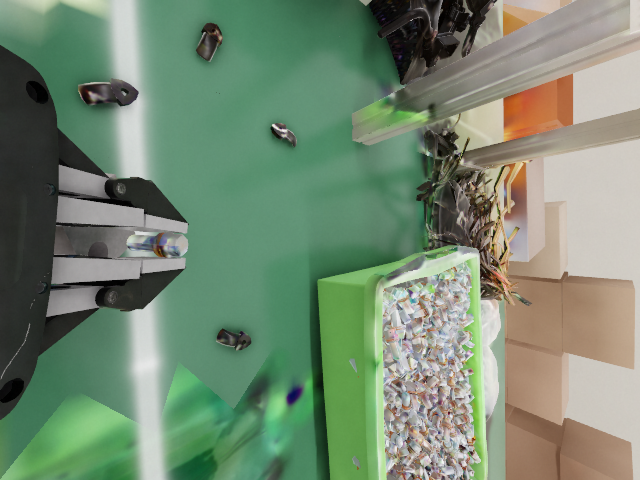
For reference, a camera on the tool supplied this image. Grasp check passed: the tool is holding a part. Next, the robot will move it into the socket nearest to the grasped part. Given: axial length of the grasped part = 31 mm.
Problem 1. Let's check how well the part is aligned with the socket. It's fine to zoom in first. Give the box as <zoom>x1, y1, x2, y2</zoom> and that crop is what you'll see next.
<zoom>60, 140, 220, 300</zoom>
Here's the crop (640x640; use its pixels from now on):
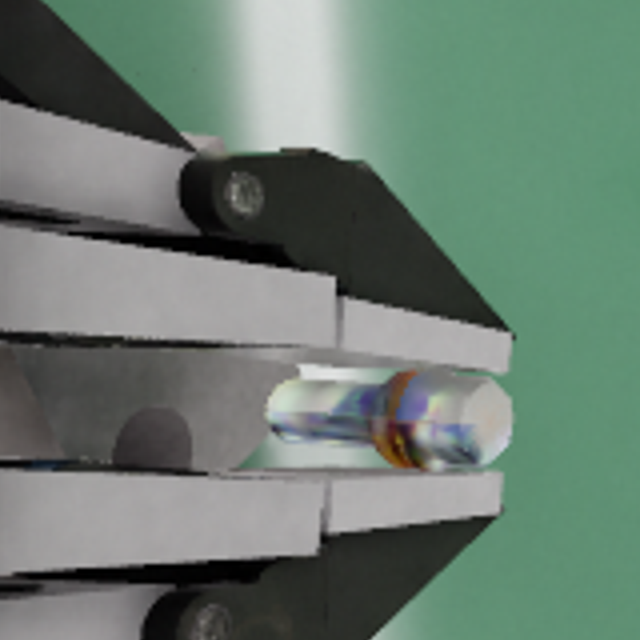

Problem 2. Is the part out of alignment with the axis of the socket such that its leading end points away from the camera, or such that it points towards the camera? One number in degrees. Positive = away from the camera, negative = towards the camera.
11

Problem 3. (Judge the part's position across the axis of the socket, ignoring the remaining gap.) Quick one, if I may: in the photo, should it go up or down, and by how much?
Down, 8 mm

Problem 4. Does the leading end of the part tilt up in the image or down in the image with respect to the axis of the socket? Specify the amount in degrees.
0°
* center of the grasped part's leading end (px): (289, 410)
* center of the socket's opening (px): (154, 457)
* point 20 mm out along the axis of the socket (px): (302, 465)
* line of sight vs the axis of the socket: 56°
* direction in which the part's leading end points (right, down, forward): [-1.00, -0.06, 0.07]

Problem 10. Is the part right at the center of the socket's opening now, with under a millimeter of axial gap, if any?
no
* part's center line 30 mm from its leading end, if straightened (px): (502, 422)
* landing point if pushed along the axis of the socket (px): (159, 402)
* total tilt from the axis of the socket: 11°
